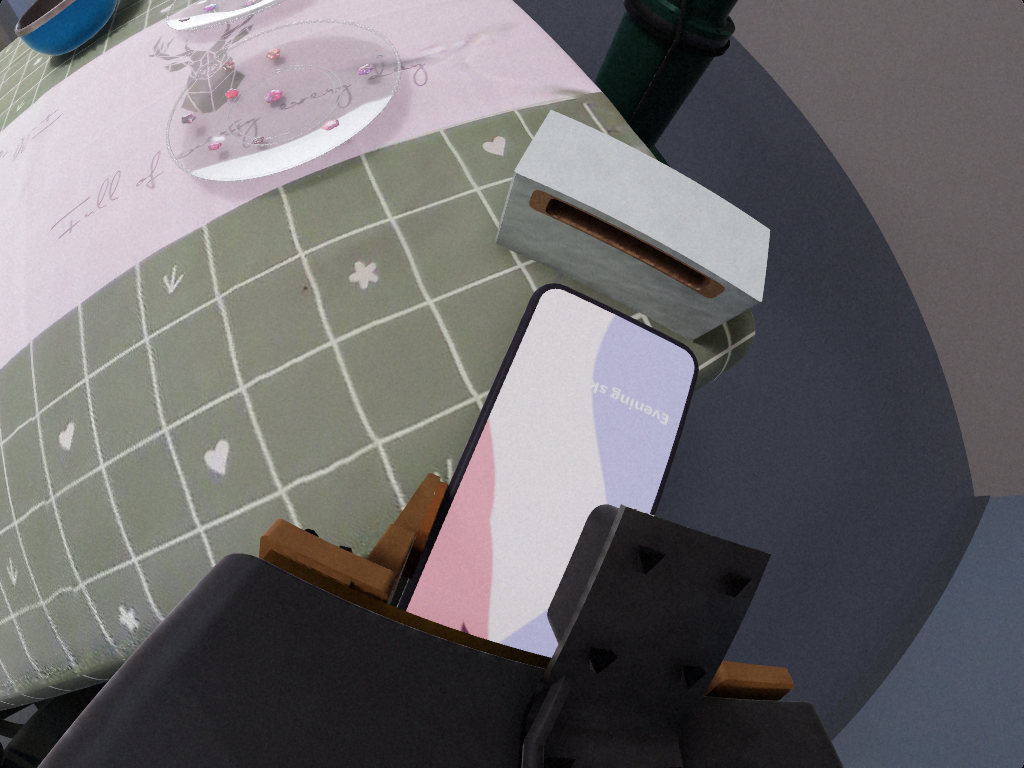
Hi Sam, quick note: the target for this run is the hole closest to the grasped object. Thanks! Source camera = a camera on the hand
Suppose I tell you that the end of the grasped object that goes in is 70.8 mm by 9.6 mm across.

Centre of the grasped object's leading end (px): [623, 317]
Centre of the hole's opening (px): [630, 244]
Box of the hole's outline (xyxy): [543, 196, 713, 291]
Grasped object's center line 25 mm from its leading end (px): [603, 375]
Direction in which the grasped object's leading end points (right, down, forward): [0.38, -0.89, 0.25]
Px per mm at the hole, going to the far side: 1.5
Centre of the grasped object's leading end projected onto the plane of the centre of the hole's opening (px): [641, 261]
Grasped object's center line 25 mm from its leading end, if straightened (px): [603, 375]

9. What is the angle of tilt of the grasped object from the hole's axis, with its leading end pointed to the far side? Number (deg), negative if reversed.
0

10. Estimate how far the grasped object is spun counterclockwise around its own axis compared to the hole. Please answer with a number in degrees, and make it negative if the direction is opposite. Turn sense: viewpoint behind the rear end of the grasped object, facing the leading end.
+1

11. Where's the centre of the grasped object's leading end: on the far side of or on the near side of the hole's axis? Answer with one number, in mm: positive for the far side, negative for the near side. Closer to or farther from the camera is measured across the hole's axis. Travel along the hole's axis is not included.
+8

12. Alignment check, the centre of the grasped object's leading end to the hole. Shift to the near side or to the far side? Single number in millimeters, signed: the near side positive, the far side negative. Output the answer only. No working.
+8

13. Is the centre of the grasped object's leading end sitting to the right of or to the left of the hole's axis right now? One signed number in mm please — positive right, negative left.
+6

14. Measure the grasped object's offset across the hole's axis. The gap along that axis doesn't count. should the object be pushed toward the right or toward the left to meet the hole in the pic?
toward the left
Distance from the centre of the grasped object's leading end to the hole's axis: 11 mm
